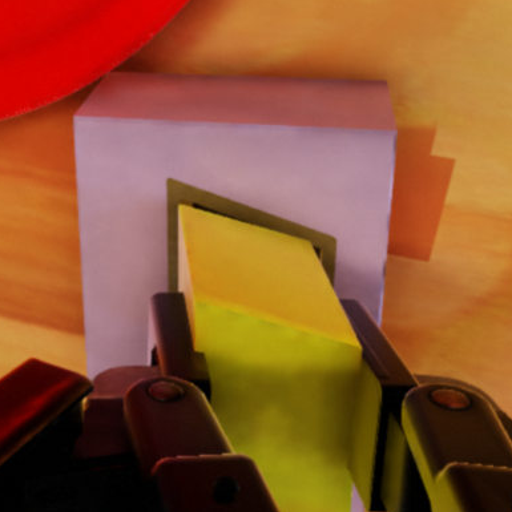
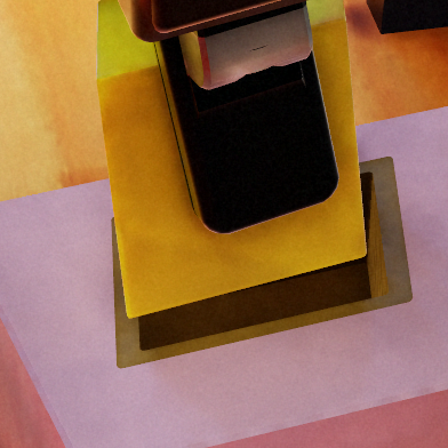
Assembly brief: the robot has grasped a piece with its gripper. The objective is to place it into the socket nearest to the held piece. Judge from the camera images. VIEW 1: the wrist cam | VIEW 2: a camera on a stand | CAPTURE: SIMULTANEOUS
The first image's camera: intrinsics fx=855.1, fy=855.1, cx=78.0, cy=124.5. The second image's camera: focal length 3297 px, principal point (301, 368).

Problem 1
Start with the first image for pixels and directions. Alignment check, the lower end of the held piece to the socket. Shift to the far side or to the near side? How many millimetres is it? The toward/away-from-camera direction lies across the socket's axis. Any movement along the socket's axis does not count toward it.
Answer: far side, 3 mm
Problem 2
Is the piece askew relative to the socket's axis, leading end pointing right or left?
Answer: left
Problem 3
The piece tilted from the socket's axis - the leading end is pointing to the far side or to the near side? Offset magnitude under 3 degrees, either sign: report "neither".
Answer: far side
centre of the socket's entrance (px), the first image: (248, 307)
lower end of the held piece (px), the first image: (242, 305)
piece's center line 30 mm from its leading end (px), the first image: (266, 391)
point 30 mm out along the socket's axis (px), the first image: (234, 394)
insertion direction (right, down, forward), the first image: [0.26, -0.35, 0.90]
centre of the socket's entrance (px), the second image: (260, 258)
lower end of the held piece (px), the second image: (245, 244)
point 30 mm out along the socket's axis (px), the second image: (265, 101)
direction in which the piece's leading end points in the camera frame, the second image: [0.09, 0.86, 0.50]
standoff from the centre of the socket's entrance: 4 mm
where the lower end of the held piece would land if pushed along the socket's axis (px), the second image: (244, 265)
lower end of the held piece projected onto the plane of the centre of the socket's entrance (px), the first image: (244, 294)
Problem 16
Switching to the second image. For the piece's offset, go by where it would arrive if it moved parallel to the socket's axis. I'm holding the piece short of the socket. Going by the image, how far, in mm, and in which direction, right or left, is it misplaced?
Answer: 2 mm, left
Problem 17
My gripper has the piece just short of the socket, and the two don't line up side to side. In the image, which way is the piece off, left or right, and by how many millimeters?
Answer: Left, 2 mm
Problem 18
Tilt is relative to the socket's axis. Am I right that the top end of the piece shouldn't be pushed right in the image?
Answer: No
